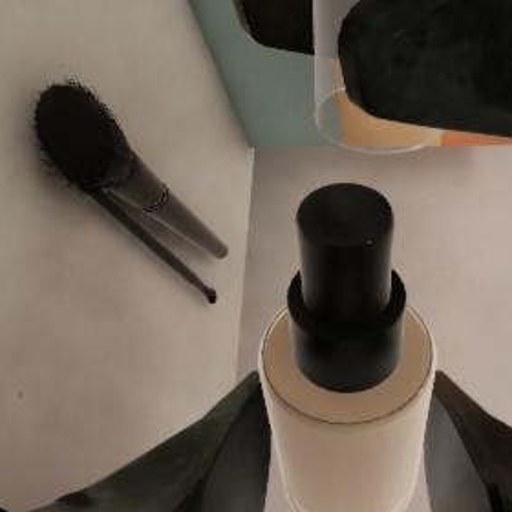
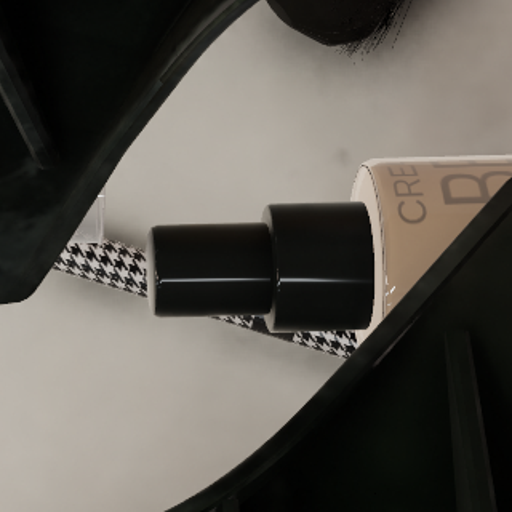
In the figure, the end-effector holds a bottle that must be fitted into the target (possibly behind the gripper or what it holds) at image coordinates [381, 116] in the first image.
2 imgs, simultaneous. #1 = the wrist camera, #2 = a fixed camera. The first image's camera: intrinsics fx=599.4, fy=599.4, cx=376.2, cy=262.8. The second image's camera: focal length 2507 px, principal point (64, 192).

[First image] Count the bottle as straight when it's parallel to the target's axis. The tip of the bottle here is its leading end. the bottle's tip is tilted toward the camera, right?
yes
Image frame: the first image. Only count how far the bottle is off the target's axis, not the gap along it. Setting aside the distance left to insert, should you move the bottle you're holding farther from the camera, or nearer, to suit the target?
Farther
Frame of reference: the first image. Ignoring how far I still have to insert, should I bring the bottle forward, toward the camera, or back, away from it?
I should bring it back.
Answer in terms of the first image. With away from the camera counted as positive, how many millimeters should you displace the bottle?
14.8 mm
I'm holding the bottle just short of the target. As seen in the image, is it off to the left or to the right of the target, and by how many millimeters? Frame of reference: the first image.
To the left, 5.8 mm
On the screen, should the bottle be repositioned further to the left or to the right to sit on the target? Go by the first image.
It should be repositioned further to the right.
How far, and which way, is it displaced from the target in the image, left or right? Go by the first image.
5.8 mm left
